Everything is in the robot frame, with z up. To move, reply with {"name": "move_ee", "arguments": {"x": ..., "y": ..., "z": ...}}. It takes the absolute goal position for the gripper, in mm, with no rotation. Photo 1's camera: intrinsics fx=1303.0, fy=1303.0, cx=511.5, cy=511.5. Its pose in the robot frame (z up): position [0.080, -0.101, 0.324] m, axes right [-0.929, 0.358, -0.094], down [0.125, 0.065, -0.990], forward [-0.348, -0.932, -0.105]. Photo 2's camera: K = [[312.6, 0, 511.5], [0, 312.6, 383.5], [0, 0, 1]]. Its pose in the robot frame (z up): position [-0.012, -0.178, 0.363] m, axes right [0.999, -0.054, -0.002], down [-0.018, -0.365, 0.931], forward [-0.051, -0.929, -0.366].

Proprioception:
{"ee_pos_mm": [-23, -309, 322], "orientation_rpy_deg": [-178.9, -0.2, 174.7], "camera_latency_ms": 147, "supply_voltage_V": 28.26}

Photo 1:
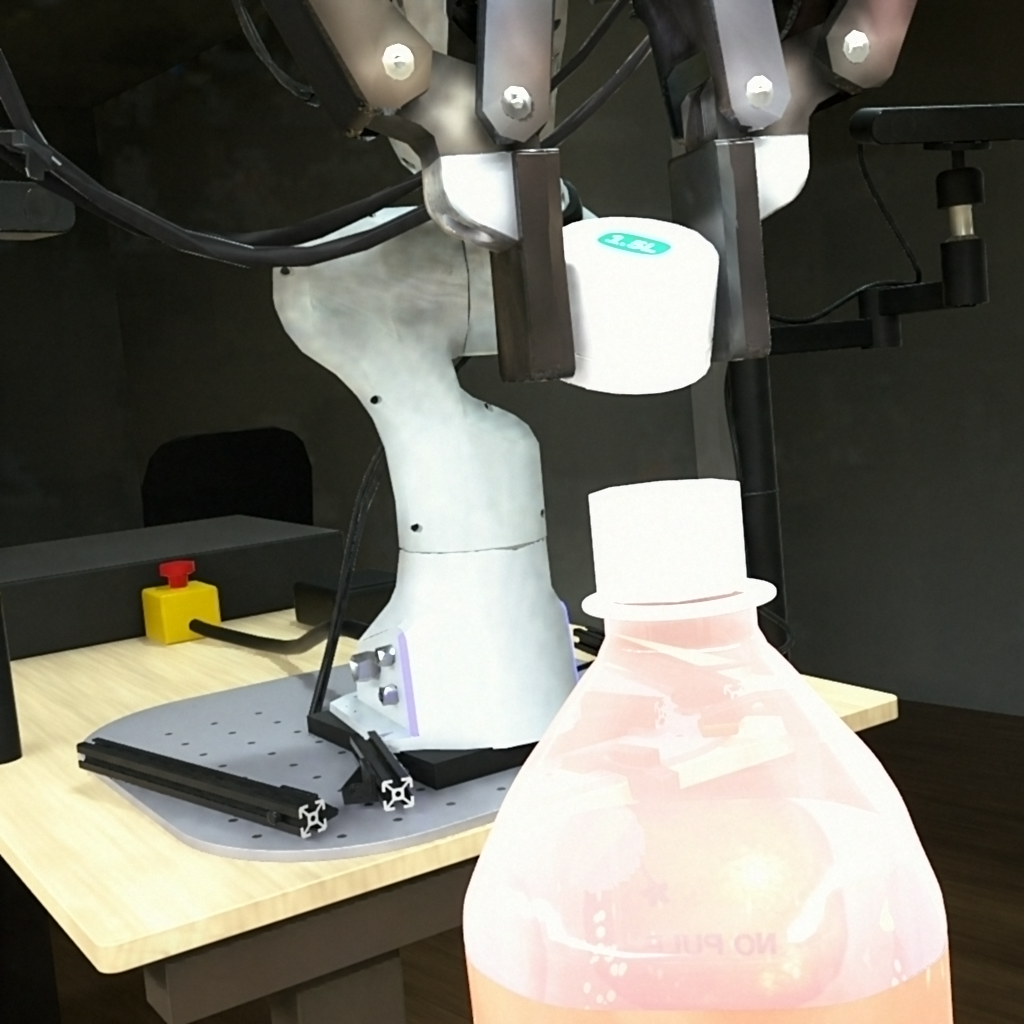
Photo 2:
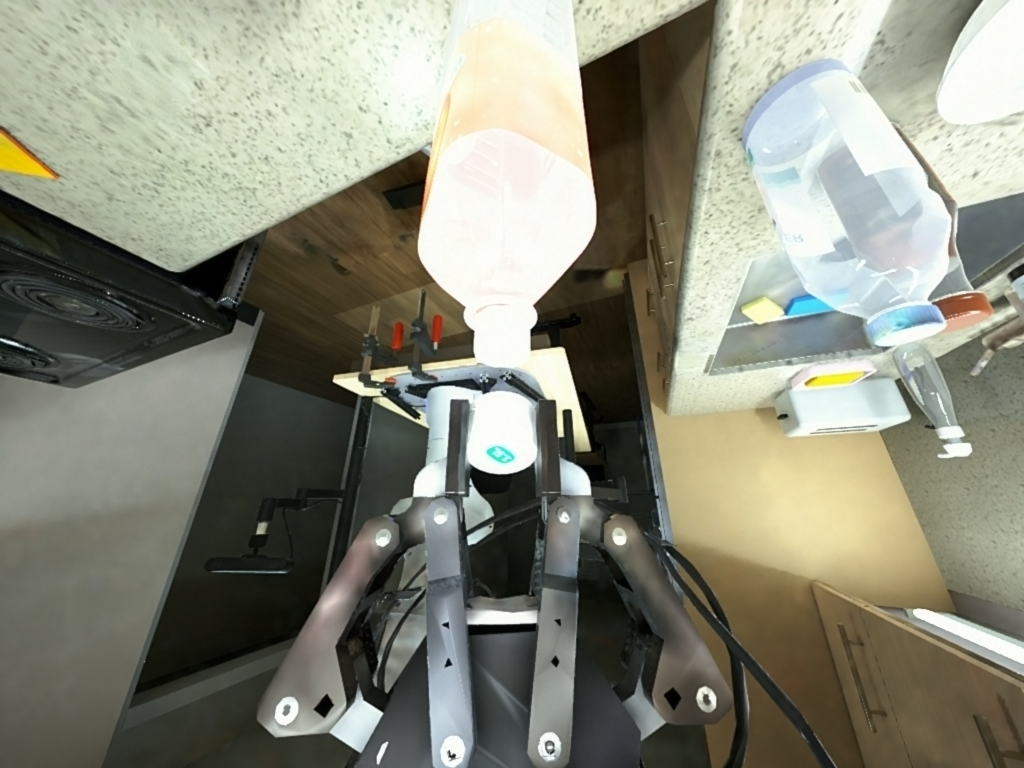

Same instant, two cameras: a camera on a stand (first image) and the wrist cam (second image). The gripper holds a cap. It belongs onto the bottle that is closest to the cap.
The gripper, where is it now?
[-23, -309, 322]
